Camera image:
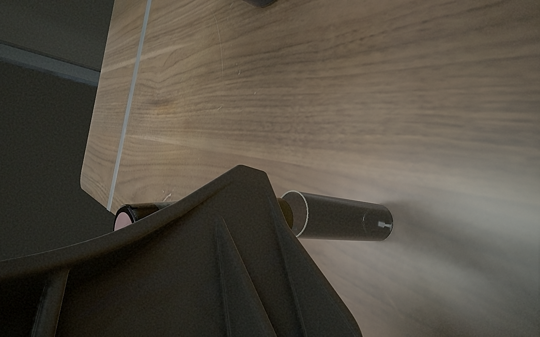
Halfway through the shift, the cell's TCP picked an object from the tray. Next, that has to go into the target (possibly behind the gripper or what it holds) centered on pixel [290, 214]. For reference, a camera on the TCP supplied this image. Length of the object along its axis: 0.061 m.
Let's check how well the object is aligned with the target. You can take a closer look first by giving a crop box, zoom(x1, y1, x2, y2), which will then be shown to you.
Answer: zoom(250, 170, 350, 270)
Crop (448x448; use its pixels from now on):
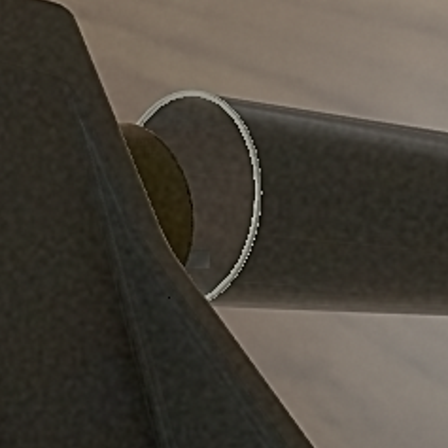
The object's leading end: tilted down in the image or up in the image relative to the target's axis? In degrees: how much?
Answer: Up, 9 degrees
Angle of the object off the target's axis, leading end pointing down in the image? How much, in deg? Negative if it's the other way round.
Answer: -9
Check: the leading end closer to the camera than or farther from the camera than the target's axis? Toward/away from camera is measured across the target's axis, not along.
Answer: Farther
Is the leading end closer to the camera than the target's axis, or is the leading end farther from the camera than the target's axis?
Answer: Farther
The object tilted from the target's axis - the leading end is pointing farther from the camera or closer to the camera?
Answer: Farther
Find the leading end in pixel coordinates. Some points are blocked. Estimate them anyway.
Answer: [130, 213]
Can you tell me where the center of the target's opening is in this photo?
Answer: [181, 197]
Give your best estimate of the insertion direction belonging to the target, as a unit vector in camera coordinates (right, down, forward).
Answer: [0.77, 0.15, 0.62]
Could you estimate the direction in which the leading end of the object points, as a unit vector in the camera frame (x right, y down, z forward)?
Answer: [0.73, 0.00, 0.68]
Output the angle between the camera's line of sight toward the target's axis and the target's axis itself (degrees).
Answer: 48 degrees
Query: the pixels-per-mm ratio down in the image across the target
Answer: 11.5
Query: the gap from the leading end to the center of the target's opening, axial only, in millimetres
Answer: 3.8 mm
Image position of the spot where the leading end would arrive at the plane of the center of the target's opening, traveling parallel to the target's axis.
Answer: [163, 216]
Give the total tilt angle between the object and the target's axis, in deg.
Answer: 10 degrees
